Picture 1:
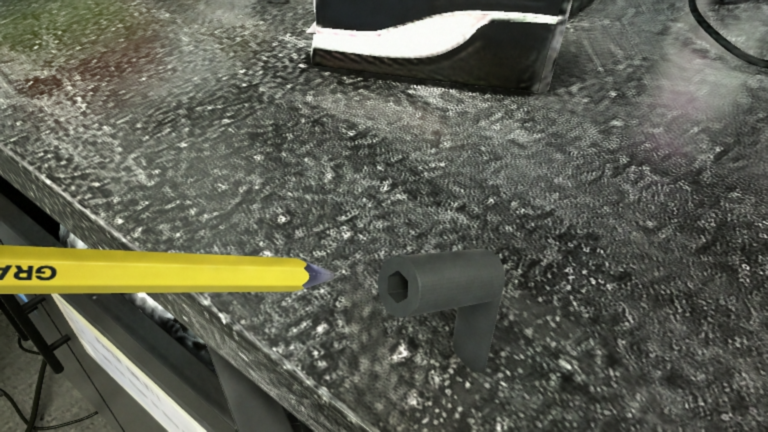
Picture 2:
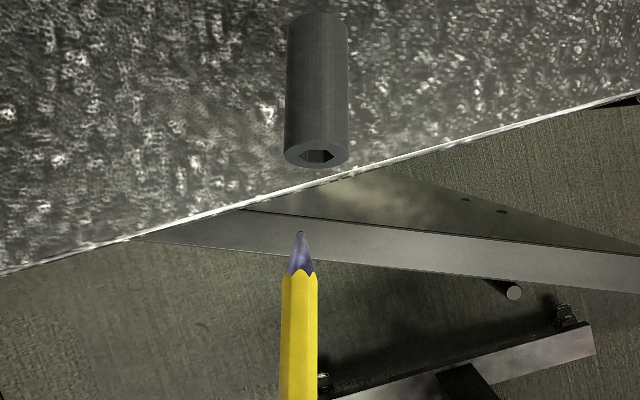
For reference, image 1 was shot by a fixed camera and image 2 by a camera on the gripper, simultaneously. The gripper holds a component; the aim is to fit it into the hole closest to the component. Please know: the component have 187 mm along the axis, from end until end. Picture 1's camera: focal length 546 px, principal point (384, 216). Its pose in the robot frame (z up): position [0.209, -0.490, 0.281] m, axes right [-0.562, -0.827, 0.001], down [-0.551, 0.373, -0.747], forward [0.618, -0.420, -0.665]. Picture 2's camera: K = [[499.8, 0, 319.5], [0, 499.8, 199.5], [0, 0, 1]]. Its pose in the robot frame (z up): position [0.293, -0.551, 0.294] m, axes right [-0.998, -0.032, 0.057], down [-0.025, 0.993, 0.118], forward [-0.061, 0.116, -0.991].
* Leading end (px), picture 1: (333, 275)
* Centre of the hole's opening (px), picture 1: (397, 287)
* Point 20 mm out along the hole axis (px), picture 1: (337, 295)
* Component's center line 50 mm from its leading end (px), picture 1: (120, 271)
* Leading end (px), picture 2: (300, 231)
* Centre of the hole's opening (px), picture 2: (316, 156)
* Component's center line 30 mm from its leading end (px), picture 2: (298, 369)
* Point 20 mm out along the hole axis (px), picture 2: (315, 234)
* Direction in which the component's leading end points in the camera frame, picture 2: [0.00, -0.90, 0.44]
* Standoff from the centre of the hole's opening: 20 mm
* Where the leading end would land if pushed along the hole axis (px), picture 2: (302, 150)
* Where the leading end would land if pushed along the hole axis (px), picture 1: (394, 268)
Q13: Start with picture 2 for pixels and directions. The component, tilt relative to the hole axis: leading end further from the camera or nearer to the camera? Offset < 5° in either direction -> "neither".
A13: Further
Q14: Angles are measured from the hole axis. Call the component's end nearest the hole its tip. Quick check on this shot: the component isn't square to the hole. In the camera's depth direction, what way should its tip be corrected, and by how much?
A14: Toward the camera, 7°
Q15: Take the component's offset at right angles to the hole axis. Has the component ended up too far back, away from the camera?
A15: No
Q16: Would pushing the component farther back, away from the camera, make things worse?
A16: No
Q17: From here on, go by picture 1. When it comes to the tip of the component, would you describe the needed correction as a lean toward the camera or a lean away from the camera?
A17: Toward
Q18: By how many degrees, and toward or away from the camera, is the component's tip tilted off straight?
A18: 5 degrees, away from the camera.
